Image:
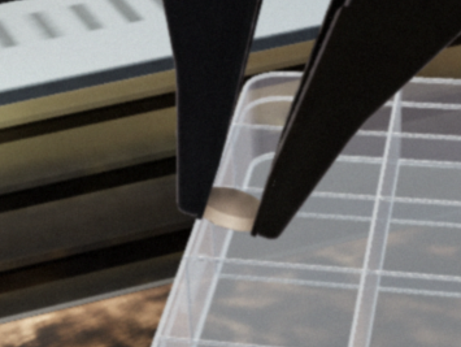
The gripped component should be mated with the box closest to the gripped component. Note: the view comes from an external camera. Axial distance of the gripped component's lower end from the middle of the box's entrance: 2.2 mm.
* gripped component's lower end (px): (228, 220)
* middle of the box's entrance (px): (283, 226)
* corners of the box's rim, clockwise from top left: (211, 188), (375, 199), (362, 269), (187, 255)
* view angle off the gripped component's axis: 67°
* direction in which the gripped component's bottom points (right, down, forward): [-0.20, 0.91, 0.37]
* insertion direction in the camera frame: [0.10, 0.89, 0.45]
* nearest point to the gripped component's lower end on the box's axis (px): (283, 216)
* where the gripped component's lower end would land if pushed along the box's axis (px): (228, 231)

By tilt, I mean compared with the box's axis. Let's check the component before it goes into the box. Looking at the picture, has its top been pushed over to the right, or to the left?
Right

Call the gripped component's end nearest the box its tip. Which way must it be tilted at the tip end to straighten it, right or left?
right

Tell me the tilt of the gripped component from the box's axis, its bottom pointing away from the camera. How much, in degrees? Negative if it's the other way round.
-7

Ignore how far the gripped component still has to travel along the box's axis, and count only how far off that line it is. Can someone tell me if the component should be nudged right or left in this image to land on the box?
It should be nudged right.

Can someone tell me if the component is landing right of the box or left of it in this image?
It's landing left of it.
